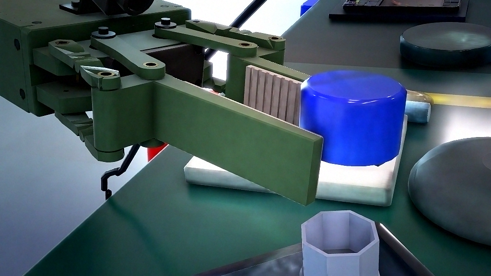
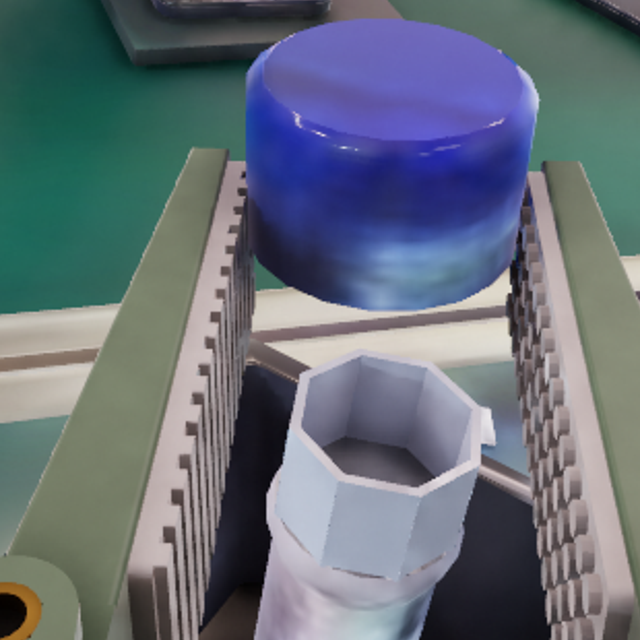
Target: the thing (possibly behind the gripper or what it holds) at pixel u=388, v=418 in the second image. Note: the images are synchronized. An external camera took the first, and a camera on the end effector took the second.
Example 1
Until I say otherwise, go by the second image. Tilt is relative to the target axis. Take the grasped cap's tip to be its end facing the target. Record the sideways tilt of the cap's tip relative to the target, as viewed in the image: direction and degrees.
Right, 6°
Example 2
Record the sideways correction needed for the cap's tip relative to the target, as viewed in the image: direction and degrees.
Left, 6°
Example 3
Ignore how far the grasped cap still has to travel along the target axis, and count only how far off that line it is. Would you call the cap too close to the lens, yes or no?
Yes
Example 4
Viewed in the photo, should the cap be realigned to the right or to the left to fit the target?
Right
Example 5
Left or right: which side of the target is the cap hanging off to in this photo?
left
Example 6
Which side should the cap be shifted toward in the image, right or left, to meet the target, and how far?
Right, 6.6 mm
